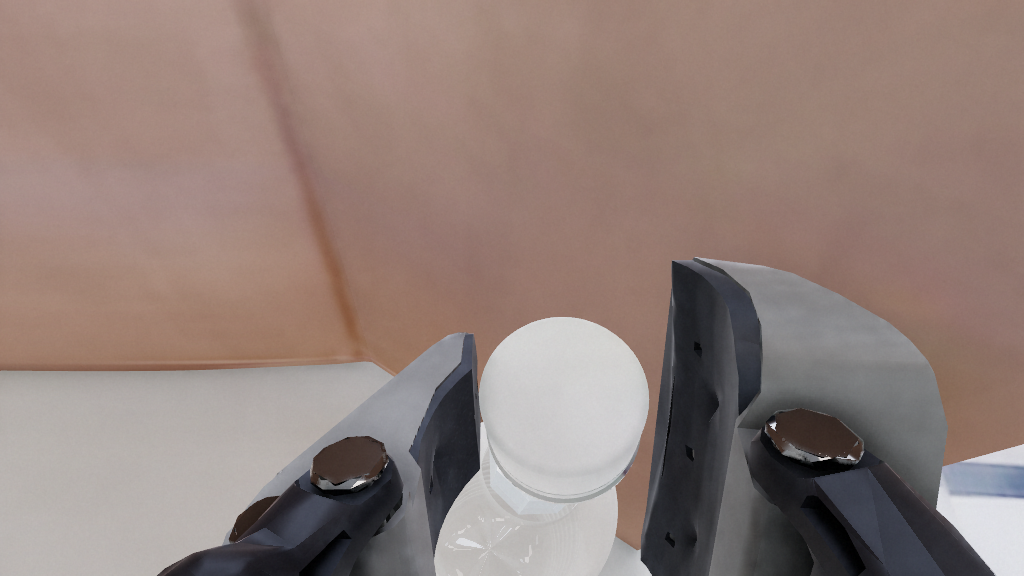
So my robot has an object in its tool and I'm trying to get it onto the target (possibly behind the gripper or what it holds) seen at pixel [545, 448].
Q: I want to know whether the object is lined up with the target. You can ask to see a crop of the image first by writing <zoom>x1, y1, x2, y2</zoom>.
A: <zoom>440, 290, 720, 570</zoom>
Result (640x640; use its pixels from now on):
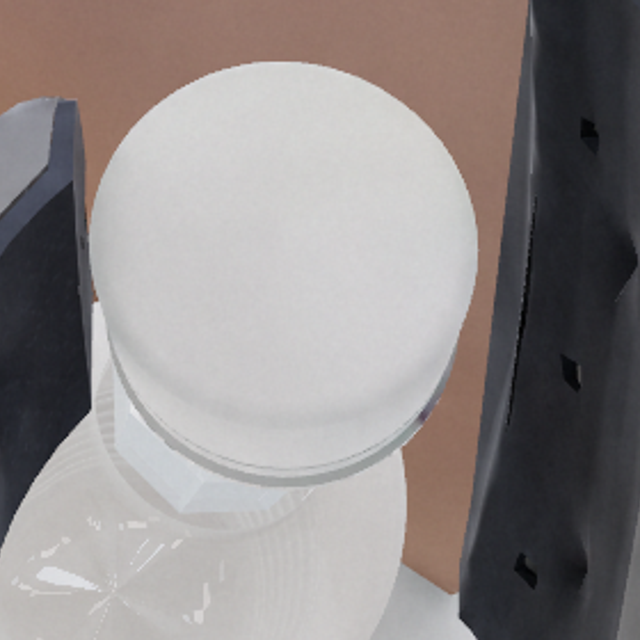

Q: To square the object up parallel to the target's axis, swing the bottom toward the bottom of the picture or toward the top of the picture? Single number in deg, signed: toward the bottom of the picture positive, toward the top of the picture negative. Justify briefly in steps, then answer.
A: Bottom at [279, 305]
20 mm back along its center line: [278, 224]
If it were straight, that would be at [329, 226]
The difference has a component of 1.3 px toward the top of the picture
At about 12.07 px/mm, that's 1.3 / 12.07 = 0.1 mm
Its top leans asin(0.1 / 20) = 0° that way
Final answer: 0

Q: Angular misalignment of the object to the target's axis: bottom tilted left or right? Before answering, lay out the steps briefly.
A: Bottom at [279, 305]
20 mm back along its center line: [278, 224]
If it were straight, that would be at [329, 226]
The difference has a component of 50.4 px left
At about 12.48 px/mm, that's 50.4 / 12.48 = 4.0 mm
Its top leans asin(4.0 / 20) = 12° that way, so its bottom points right
Final answer: right
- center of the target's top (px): [241, 361]
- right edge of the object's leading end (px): [456, 300]
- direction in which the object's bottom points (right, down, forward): [0.09, 0.54, 0.84]
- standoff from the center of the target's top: 19.2 mm
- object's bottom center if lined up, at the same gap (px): [277, 304]
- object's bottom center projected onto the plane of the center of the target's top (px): [244, 362]
